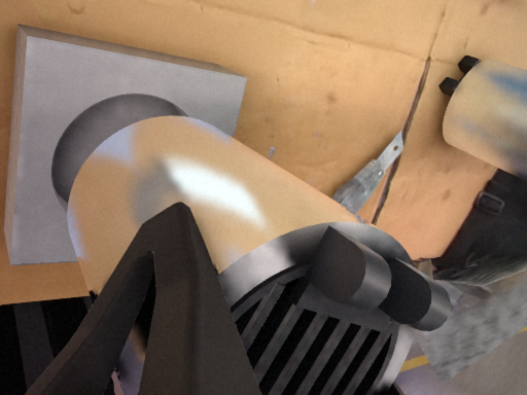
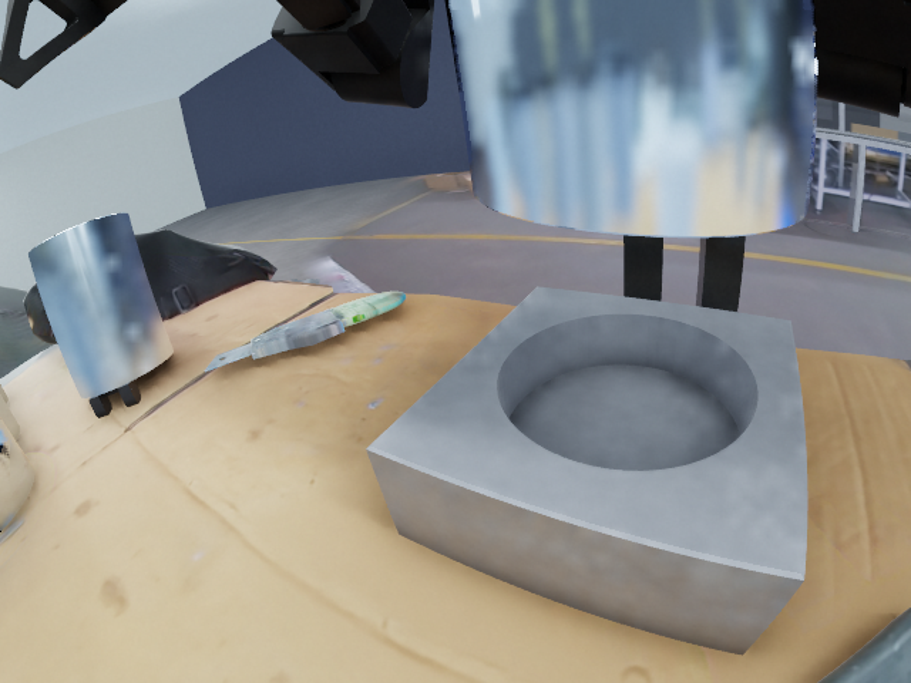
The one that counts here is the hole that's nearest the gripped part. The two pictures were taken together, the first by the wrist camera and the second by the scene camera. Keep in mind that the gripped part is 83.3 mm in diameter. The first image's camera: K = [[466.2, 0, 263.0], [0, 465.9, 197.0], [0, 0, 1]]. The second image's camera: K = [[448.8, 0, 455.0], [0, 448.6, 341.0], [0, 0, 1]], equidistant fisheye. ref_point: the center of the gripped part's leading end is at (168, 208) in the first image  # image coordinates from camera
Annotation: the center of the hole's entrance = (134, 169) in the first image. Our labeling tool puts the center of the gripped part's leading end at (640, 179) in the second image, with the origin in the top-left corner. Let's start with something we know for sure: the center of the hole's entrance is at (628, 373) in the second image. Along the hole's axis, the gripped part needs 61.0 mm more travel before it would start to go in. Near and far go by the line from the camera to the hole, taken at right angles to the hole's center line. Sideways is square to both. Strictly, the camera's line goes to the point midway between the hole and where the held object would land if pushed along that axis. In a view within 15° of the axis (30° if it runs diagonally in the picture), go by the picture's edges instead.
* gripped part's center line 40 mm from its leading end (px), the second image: (632, 18)
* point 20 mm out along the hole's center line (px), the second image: (631, 316)
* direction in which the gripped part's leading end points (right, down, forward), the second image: [0.14, 0.83, 0.53]
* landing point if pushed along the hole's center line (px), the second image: (636, 385)
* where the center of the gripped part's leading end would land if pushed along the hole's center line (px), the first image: (129, 159)
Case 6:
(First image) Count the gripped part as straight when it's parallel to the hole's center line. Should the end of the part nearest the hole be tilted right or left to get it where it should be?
left
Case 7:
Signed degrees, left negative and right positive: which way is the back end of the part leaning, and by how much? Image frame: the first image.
-1.7°
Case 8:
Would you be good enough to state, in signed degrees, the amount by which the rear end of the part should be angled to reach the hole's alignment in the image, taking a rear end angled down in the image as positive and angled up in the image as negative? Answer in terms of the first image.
+3.6°
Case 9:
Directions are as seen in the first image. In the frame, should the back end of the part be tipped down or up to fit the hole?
down
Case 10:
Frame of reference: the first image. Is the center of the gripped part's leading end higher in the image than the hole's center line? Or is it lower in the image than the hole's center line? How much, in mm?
higher, 6 mm
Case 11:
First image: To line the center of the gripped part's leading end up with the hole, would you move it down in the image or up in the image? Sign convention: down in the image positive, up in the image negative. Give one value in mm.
6
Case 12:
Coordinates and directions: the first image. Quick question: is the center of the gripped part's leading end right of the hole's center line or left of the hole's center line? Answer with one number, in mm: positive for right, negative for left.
-2
